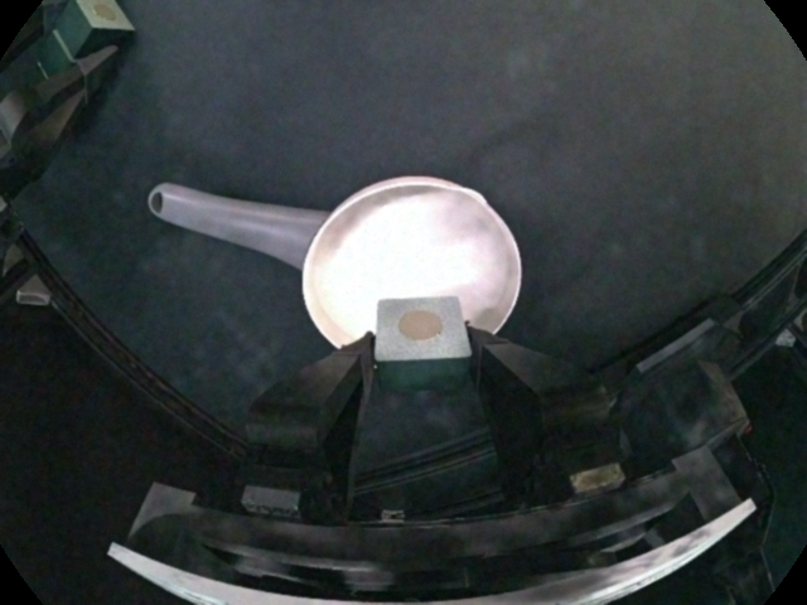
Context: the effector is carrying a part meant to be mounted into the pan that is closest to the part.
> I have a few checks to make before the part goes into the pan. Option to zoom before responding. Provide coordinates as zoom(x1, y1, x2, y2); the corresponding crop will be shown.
zoom(250, 70, 630, 450)
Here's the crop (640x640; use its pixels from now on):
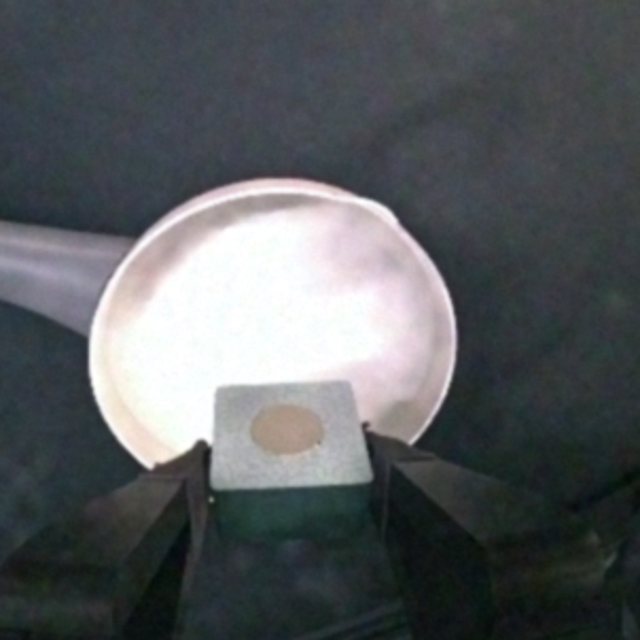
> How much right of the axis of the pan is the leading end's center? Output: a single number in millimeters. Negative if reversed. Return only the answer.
-0.1
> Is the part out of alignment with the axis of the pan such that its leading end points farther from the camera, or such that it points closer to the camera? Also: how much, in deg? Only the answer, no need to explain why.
closer, 4 deg
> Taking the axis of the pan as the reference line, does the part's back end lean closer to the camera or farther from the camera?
farther
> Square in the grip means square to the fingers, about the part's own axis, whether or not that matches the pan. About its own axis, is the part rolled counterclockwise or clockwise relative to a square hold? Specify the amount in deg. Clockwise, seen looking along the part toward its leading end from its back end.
clockwise, 1 deg
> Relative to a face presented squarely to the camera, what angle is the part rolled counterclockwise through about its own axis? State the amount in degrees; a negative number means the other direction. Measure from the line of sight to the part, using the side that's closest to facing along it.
-3
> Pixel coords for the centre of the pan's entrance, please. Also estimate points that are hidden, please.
(279,375)
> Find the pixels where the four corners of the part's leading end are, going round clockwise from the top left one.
(215,385), (350,380), (344,435), (221,440)
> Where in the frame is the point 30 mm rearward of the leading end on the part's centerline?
(290,493)
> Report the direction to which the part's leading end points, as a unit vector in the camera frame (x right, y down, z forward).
[-0.02, -0.64, 0.77]
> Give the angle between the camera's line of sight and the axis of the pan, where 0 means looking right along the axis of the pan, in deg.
34 deg
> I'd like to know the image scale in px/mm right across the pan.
3.2
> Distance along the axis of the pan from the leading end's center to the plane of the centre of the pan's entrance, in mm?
18.4 mm
